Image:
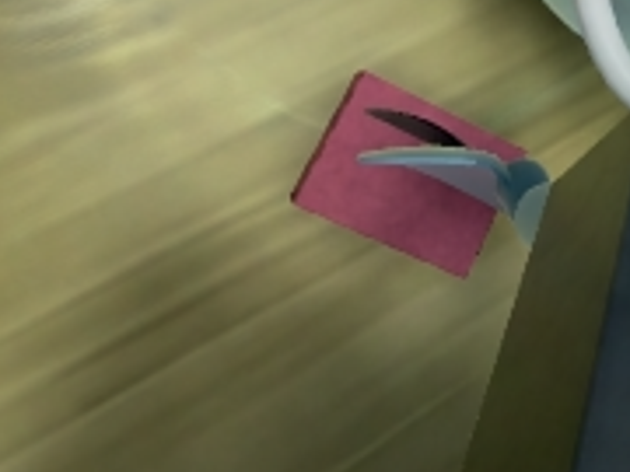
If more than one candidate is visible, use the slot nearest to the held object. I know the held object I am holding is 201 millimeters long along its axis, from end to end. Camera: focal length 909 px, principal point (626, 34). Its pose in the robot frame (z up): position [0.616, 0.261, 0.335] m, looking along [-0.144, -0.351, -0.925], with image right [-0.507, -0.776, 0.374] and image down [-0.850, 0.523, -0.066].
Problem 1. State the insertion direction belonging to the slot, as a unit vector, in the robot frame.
[0.00, 0.00, -1.00]

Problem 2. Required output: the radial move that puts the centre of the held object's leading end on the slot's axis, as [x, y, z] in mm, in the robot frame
[12.1, -6.9, 0.0]

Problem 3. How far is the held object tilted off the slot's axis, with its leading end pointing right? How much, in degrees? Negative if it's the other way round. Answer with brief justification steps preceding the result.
Leading end at (446, 180)
50 mm back along its center line: (488, 184)
If it were straight, that would be at (484, 196)
The difference has a component of 4.6 px right
At about 3.83 px/mm, that's 4.6 / 3.83 = 1.2 mm
Its rear end leans asin(1.2 / 50) = 1° that way, so its leading end points left
So: -1

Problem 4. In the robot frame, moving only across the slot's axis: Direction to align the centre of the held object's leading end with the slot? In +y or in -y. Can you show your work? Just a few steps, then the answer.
Move right ≈ -0.9 mm, along [-0.55, -0.84, 0.00]
Move down in the image ≈ -13.9 mm, along [-0.84, 0.55, 0.00]
y: -0.9 × -0.84 + -13.9 × 0.55 = -6.9 mm
So: -y

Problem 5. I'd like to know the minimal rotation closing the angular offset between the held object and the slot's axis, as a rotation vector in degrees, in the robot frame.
[-3, -2, 0]

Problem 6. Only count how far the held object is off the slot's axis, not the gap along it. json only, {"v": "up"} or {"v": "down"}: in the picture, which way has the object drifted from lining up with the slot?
{"v": "down"}

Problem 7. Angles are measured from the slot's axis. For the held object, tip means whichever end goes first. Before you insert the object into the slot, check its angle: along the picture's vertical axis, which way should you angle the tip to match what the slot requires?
Up

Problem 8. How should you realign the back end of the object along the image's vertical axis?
Tilt it down
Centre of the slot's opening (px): (430, 132)
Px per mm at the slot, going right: 3.0
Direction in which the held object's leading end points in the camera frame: [-0.40, 0.13, 0.91]

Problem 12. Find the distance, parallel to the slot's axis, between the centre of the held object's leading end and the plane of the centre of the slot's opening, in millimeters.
Unclear when looking along the axis: about 14 to 46 mm. A side view would settle it.
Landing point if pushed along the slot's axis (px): (432, 174)
